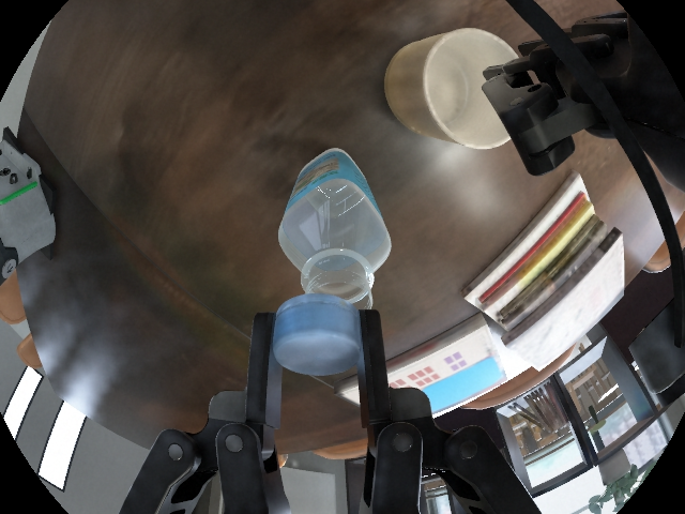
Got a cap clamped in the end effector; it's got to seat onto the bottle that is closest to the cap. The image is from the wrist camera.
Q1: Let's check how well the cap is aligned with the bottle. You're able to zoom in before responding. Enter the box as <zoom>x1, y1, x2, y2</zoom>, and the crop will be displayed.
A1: <zoom>220, 230, 380, 390</zoom>
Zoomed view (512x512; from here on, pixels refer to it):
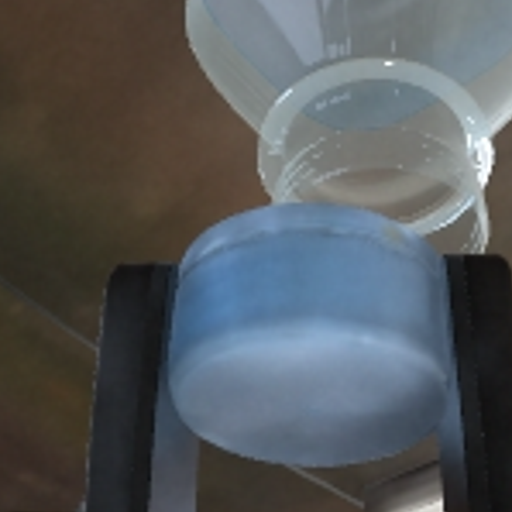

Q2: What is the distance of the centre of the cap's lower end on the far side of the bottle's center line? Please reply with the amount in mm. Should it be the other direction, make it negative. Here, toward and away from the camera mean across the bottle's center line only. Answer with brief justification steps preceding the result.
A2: Leading end at (313, 290), bottle at (379, 244)
Gap along the axis ≈ 7.9 mm
Pushed straight on, it lands at (314, 241)
Its miss has a component of 3.4 px to the near side
Scale that way ≈ 5.77 px/mm
Offset = 3.4 / 5.77 = 0.6 mm
So: -0.6

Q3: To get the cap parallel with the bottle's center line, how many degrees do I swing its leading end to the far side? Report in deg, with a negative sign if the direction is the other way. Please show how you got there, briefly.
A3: If it were straight, the cap would be seen about 49° from end-on
It's seen about 54° from end-on
Its back end leans 54 - 49 = 5° to the far side, so its leading end points to the near side
So: +5
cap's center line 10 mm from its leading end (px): (311, 364)
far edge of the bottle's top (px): (378, 314)
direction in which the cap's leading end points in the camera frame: [-0.04, -0.63, 0.77]
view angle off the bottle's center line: 46 degrees
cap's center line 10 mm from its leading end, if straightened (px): (311, 360)
